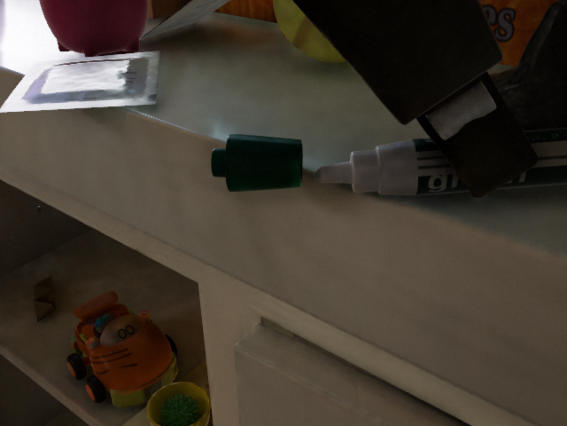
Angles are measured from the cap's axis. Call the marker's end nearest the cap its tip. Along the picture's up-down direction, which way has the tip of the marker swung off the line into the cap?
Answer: Downward
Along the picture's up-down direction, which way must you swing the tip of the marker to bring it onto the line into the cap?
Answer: Upward
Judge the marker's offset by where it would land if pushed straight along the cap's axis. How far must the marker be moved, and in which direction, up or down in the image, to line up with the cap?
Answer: 3.5 mm up
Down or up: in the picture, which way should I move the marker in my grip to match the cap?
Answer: up
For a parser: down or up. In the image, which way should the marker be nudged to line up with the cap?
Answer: up
